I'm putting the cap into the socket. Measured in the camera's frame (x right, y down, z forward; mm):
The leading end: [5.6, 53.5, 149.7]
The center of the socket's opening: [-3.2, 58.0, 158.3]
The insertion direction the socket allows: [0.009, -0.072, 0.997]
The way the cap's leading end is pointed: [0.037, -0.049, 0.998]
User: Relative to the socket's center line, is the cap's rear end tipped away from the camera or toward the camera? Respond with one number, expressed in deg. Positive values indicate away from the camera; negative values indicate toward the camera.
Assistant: -1
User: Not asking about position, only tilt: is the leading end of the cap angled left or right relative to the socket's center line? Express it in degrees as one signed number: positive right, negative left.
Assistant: 2
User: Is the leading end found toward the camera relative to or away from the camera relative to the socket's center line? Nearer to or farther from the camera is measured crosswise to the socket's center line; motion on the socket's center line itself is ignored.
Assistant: toward
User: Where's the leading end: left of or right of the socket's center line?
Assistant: right
